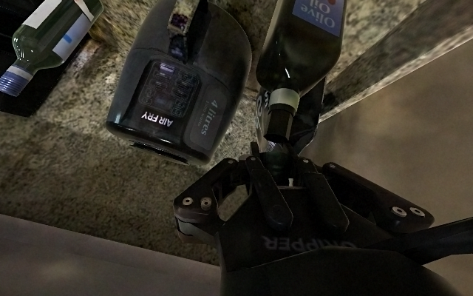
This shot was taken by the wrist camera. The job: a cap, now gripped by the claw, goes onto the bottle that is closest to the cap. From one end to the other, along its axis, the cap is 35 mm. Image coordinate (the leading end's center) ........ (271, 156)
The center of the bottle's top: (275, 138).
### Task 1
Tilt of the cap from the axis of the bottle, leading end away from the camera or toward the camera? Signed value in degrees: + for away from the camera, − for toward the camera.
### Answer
0
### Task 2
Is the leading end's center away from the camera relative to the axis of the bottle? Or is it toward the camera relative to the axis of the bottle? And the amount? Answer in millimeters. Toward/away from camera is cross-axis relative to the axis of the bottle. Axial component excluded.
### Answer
Hard to tell from this view: probably between 5.0 mm toward and 7.0 mm away. I'd look again from closer, or from another side.
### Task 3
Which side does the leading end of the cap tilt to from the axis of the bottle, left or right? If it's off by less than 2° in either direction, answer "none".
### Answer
Left
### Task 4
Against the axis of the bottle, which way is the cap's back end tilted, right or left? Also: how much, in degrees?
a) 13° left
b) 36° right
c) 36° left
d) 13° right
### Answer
d
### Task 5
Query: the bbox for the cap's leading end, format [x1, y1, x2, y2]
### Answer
[256, 151, 287, 159]
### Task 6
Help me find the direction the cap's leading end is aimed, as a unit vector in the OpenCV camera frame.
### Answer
[0.05, -0.95, 0.32]
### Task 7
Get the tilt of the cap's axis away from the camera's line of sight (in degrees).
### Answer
74°
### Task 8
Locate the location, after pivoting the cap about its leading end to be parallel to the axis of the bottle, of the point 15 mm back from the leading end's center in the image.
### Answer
(268, 170)
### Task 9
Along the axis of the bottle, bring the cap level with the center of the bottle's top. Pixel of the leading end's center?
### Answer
(275, 139)
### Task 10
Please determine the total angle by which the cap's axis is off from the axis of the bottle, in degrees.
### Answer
13°
